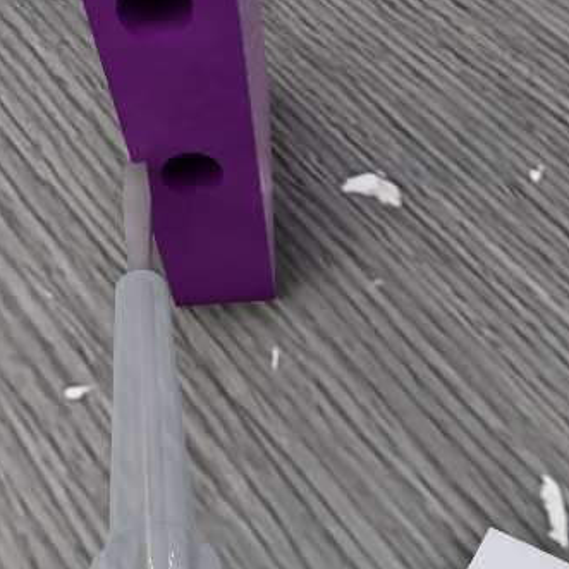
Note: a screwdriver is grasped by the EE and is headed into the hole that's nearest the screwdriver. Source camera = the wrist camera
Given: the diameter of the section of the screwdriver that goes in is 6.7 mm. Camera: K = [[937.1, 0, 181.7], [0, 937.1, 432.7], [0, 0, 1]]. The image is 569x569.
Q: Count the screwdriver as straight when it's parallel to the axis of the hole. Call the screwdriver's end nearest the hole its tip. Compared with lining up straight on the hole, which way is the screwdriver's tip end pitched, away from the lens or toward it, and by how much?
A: Away from the lens, 12°

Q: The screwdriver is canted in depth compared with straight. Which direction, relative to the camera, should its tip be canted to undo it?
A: Toward the camera

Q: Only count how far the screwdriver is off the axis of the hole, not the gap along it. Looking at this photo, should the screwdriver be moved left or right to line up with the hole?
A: It should be moved right.

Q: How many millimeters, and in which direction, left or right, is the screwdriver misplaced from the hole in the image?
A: 8 mm, left

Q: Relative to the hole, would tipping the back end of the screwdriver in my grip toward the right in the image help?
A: No

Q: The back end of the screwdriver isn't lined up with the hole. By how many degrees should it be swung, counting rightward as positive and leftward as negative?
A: -4°

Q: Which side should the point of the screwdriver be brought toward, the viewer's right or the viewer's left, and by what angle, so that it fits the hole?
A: The viewer's right, 4°

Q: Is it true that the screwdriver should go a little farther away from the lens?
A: Yes

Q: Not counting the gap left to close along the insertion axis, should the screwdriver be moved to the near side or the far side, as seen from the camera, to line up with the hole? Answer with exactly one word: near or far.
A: far
